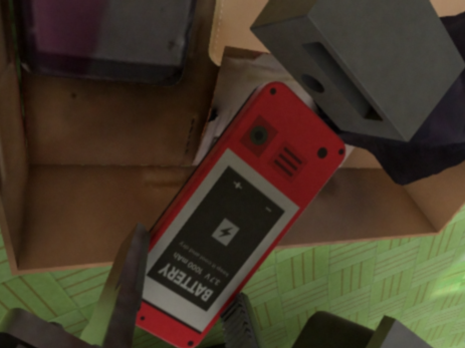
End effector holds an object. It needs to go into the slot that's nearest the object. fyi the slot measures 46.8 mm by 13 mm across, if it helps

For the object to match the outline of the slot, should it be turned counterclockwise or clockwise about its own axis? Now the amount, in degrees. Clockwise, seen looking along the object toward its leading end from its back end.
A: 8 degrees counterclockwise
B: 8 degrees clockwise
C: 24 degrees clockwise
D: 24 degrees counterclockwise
B
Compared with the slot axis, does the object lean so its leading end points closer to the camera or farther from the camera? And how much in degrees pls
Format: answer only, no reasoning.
1 degree closer
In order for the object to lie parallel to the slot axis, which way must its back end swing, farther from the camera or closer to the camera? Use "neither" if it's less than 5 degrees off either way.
neither
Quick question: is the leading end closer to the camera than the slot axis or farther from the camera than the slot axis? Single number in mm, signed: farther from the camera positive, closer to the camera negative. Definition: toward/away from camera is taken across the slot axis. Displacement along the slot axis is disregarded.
-4
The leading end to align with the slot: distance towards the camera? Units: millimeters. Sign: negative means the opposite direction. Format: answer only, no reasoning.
-4
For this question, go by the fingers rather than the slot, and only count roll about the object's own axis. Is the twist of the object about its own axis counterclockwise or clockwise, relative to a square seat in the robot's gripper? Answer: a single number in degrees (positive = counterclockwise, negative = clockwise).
-3
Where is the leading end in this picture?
(309, 113)
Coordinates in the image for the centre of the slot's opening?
(343, 84)
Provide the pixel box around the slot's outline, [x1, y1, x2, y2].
[300, 41, 384, 121]
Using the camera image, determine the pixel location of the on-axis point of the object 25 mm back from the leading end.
(271, 163)
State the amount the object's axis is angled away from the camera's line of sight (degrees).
74
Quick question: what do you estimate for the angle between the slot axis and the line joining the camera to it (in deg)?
67
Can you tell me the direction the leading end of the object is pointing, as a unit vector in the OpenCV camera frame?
[0.60, -0.79, -0.10]
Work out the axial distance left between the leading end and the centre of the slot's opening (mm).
19
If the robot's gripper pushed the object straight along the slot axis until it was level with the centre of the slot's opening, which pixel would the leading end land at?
(337, 74)
